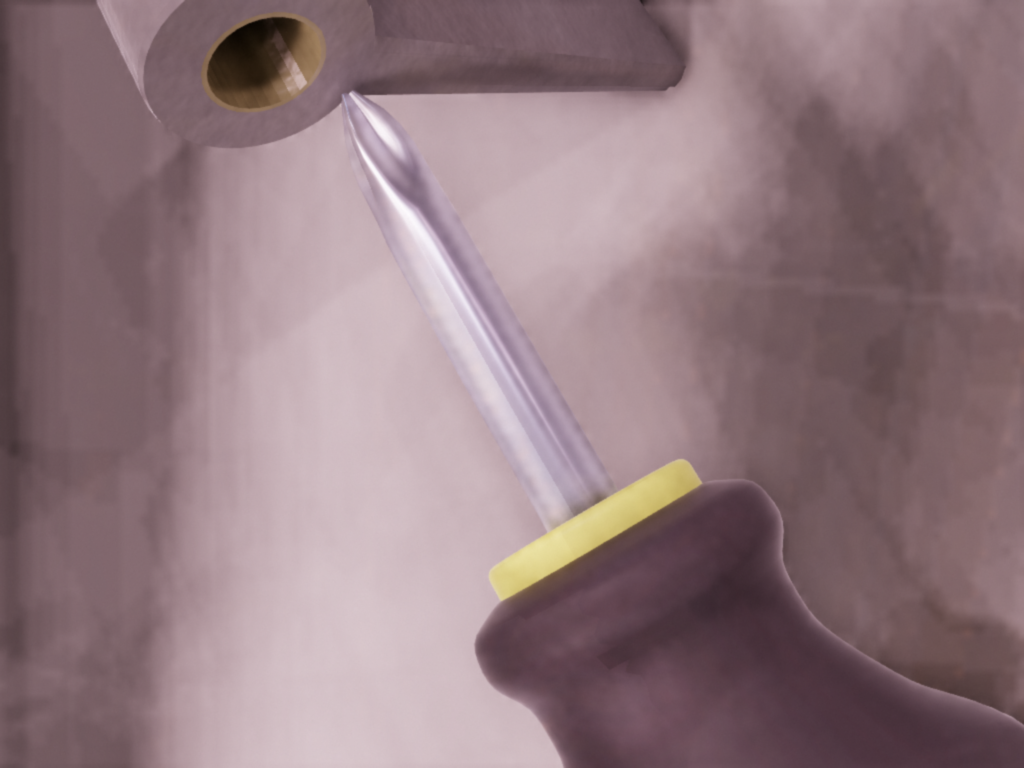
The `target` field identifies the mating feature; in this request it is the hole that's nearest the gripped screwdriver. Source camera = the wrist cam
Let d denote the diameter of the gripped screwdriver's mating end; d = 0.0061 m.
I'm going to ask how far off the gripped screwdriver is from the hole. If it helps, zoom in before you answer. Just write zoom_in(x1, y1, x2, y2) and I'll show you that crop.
zoom_in(120, 0, 640, 520)
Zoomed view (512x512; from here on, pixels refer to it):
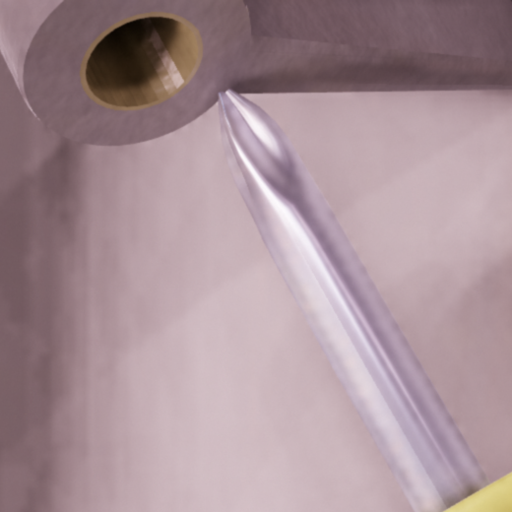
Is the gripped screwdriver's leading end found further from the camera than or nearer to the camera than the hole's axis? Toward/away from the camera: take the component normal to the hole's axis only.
Further
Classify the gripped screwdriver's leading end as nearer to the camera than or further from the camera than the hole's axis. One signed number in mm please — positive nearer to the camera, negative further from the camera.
-7
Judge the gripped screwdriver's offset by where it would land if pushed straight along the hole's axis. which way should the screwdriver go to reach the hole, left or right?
left
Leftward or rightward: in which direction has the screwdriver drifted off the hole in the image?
Rightward
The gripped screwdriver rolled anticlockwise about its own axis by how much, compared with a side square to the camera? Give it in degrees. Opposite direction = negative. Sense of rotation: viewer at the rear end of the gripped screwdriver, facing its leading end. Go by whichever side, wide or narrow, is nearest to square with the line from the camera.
-21
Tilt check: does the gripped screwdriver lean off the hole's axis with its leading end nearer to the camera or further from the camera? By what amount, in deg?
3° nearer
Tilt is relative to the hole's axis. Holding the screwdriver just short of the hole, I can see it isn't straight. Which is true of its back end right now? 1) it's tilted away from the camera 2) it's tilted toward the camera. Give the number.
1
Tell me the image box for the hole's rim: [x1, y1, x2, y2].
[85, 16, 197, 106]
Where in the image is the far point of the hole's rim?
(164, 97)
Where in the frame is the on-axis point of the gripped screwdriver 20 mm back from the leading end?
(337, 295)
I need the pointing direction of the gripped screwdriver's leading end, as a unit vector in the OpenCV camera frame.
[-0.48, -0.85, 0.19]
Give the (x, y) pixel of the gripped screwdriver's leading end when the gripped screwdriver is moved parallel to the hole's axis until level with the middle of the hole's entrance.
(220, 88)
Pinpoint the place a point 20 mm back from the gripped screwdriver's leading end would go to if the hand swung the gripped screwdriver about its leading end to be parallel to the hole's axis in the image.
(335, 290)
